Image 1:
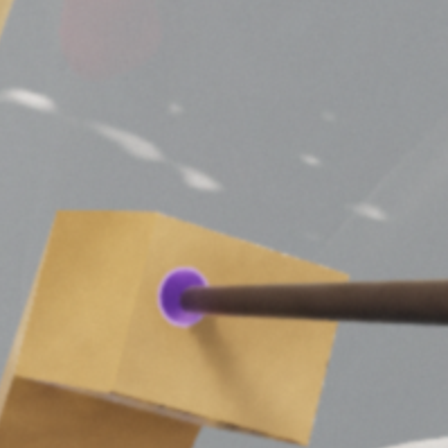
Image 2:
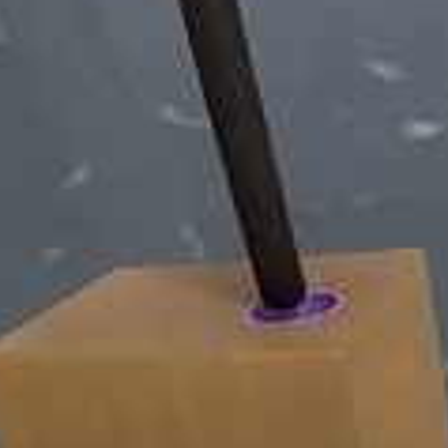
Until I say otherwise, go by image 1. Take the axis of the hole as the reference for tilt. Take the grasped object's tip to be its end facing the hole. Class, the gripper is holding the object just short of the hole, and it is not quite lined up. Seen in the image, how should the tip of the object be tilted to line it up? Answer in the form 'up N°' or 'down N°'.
up 3°
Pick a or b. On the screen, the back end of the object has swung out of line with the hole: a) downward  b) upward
b
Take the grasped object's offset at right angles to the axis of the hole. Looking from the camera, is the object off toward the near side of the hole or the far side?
Far side
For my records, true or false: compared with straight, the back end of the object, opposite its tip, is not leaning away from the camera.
False
